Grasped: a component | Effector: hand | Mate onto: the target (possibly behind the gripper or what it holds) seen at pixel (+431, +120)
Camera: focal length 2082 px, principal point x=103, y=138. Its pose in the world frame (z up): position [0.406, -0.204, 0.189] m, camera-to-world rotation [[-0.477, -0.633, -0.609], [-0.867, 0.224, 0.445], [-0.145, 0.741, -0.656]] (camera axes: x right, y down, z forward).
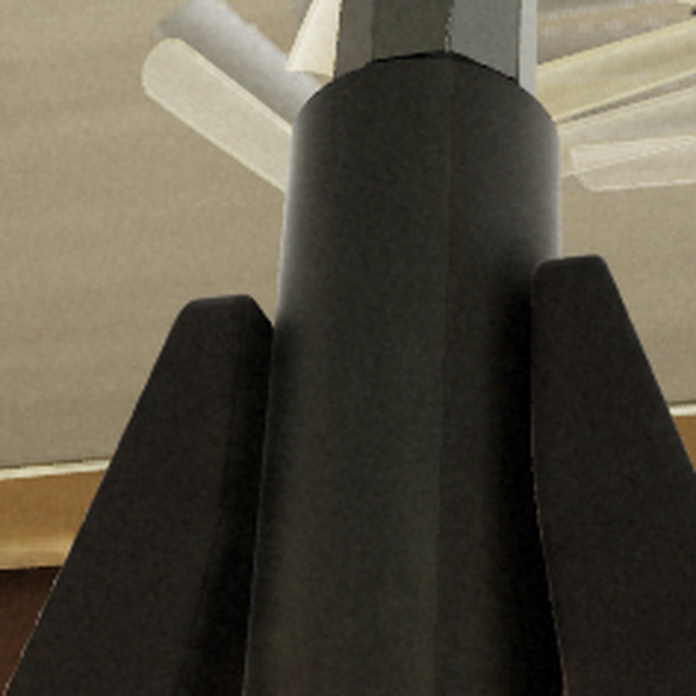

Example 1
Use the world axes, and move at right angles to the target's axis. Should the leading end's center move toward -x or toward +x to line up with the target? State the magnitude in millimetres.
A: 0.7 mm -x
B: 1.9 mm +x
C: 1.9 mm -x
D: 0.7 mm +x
B
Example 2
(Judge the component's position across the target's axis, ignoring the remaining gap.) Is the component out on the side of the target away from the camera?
Yes
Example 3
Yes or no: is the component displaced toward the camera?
No
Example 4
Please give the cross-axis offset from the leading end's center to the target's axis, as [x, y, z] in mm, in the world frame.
[1.9, -1.3, 0.0]
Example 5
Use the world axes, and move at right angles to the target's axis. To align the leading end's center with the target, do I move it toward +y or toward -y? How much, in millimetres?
1.3 mm -y
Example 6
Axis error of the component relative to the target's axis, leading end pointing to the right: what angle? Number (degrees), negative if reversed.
-1
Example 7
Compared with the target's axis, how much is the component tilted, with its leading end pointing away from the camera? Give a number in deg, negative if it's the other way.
-1
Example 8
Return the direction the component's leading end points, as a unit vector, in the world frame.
[0.01, 0.01, -1.00]
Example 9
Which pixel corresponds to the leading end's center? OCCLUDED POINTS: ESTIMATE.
x=424, y=150
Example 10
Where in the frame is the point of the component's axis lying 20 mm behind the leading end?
x=413, y=411
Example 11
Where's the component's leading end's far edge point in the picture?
x=419, y=234
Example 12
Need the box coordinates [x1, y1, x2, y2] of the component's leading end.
[290, 58, 560, 234]
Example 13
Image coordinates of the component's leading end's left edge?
x=290, y=144
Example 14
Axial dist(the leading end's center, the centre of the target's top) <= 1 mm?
yes
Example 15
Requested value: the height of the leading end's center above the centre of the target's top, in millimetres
0.6
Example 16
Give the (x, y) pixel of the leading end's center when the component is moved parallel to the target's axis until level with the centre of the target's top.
x=424, y=143
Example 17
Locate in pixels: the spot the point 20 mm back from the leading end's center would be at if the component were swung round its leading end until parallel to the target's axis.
x=408, y=409
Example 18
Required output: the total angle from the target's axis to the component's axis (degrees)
1
